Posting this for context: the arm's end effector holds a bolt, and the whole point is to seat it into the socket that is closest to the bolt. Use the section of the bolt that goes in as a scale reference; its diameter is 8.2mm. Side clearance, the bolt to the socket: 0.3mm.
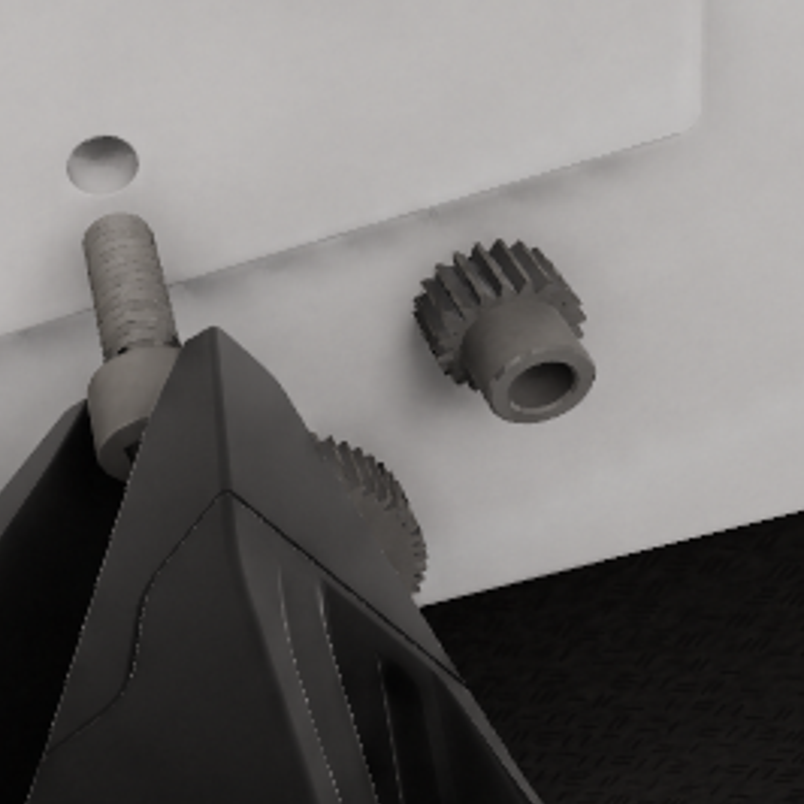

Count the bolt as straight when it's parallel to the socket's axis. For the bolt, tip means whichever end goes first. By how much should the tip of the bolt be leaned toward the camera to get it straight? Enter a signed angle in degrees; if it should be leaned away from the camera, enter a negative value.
-10°

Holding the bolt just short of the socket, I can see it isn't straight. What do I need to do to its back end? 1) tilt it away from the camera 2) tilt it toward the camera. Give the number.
2
